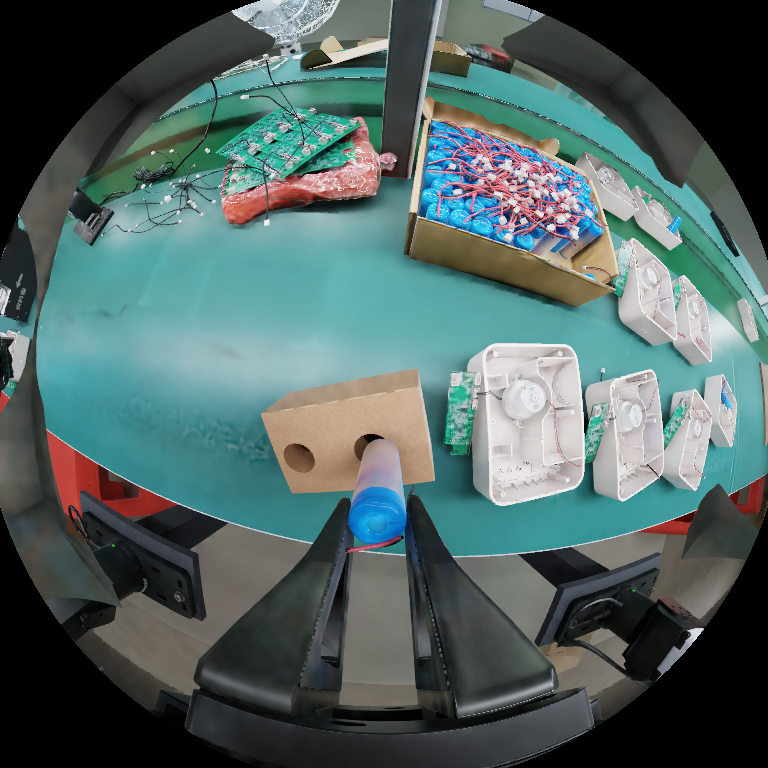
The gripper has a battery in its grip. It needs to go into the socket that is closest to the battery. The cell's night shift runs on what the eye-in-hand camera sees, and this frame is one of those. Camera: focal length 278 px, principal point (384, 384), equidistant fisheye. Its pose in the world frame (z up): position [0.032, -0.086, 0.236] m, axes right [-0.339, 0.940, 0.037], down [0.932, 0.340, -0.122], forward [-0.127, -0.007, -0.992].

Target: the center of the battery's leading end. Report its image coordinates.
(381, 454)
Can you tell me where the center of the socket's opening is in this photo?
(372, 450)
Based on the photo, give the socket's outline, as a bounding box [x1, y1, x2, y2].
[354, 433, 390, 466]
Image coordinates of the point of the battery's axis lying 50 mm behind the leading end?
(378, 501)
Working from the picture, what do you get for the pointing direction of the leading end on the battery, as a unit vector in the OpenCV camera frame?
[0.01, -0.09, 1.00]
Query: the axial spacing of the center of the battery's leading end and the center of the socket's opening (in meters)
0.003 m
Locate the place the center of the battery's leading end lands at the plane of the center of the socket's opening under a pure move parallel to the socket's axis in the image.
(382, 451)
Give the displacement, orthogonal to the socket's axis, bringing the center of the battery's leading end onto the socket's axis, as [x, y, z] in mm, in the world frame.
[1.2, -5.1, -0.5]
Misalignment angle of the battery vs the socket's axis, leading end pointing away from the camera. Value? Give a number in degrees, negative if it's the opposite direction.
12
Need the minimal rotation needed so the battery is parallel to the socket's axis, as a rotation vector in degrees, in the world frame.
[1, 12, -1]
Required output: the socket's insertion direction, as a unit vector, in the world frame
[-0.41, 0.00, -0.91]
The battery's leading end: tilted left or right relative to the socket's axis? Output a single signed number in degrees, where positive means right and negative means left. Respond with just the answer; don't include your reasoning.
-3
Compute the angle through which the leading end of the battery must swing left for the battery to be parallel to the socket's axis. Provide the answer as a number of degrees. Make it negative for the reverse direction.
-3
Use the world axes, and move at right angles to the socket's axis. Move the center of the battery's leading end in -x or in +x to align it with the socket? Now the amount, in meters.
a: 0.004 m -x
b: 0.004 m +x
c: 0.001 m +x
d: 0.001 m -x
c
